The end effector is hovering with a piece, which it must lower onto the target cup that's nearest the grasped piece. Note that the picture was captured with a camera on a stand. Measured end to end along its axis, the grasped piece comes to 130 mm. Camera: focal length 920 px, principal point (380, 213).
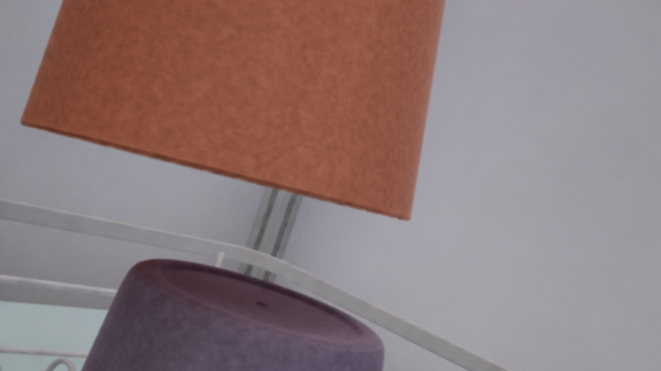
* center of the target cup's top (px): (263, 299)
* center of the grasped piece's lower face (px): (221, 175)
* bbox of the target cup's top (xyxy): [135, 256, 384, 348]
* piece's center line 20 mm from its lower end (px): (243, 89)
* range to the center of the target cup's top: 21.2 cm
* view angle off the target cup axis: 80 deg
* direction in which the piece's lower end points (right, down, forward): [-0.24, 0.97, 0.00]
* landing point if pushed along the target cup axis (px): (188, 275)
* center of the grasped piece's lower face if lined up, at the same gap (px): (296, 200)
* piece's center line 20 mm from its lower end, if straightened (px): (250, 90)
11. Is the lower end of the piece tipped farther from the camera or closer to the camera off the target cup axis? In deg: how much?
4 deg closer
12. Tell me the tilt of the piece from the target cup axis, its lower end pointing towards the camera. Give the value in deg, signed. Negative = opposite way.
4
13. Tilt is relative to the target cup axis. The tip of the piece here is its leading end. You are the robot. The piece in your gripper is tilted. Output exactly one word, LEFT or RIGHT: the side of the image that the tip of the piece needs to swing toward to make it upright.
LEFT
